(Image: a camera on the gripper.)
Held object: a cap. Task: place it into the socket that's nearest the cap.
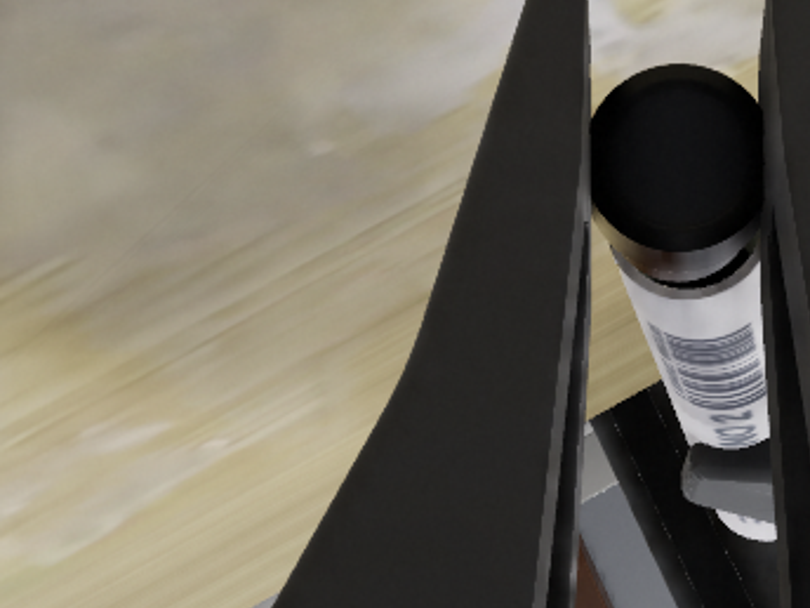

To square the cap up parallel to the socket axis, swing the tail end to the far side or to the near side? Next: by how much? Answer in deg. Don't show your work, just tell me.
Far side, 13°

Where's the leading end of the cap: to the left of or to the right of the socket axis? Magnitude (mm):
Left, 0.6 mm

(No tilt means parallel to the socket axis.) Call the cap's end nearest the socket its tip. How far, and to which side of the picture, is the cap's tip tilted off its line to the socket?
3° to the left

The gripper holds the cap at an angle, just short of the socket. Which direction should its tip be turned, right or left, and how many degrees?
Right, 3 degrees

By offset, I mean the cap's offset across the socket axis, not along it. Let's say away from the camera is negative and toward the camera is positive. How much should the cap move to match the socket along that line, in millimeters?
-1.4 mm

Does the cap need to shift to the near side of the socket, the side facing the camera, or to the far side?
far
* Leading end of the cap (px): (679, 209)
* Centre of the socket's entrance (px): (690, 220)
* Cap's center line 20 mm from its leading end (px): (679, 165)
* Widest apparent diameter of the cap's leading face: 147 px
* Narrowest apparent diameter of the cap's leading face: 143 px
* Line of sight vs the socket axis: 21°
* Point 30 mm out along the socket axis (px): (648, 71)
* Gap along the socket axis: 6.5 mm
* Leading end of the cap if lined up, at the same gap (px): (682, 192)
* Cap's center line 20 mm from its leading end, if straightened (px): (651, 111)
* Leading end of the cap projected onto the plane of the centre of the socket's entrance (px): (687, 237)
